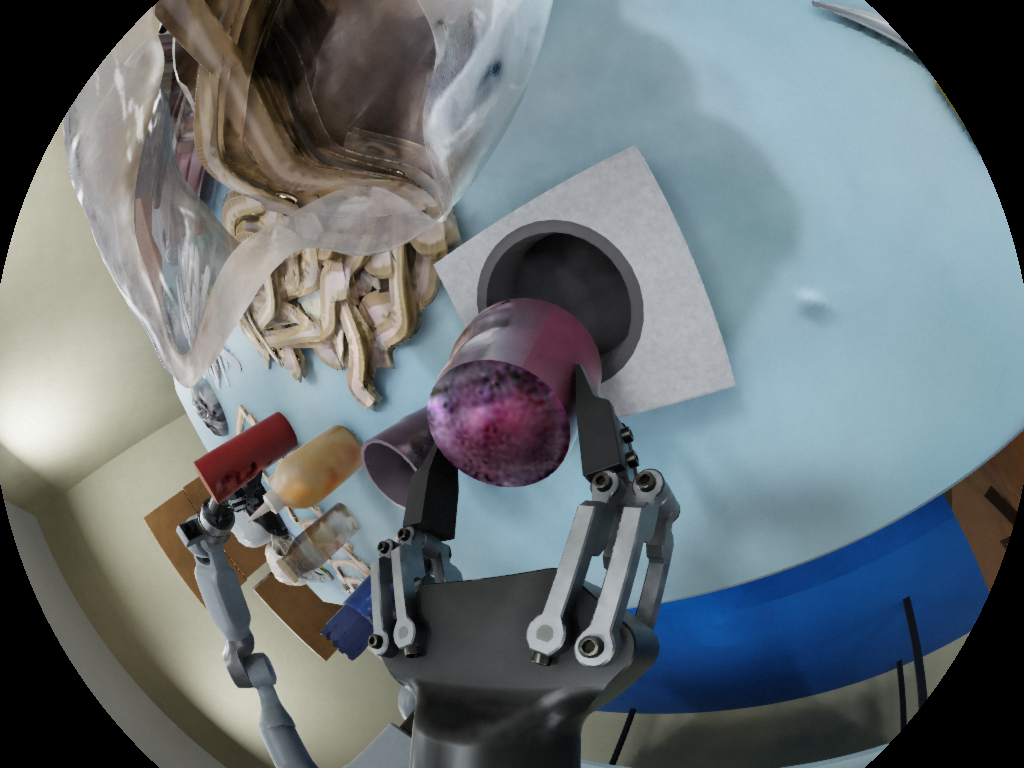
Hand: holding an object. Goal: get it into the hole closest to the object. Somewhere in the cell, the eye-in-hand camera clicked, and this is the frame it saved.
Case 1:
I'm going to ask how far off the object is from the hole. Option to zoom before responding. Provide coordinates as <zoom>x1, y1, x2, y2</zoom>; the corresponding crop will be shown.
<zoom>270, 150, 700, 580</zoom>
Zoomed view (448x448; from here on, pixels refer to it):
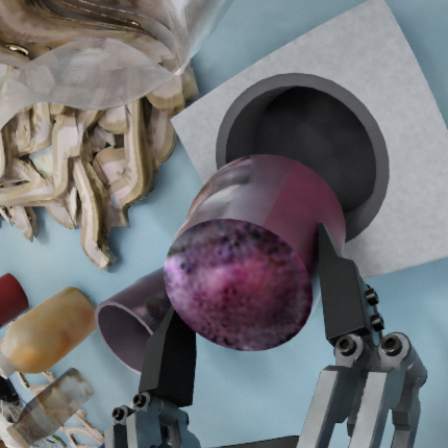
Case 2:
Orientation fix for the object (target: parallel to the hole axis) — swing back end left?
yes
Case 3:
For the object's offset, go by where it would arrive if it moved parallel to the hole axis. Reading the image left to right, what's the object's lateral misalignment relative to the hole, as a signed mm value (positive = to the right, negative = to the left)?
-9 mm
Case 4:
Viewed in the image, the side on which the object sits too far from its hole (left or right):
Left
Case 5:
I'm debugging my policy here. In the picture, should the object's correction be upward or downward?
Upward
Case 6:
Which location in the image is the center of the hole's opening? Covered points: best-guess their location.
(295, 166)
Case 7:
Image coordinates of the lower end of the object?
(267, 230)
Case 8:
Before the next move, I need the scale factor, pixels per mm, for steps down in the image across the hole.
1.8
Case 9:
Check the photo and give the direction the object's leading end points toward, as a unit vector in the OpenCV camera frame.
[0.25, -0.42, 0.87]
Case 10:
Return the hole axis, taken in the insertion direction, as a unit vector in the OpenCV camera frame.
[0.44, -0.41, 0.80]
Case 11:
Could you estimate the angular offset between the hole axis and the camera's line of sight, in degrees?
24°
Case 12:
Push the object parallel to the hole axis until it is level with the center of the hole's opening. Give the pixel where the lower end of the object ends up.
(278, 220)
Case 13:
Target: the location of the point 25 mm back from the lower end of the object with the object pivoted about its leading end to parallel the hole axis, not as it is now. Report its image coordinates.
(246, 251)
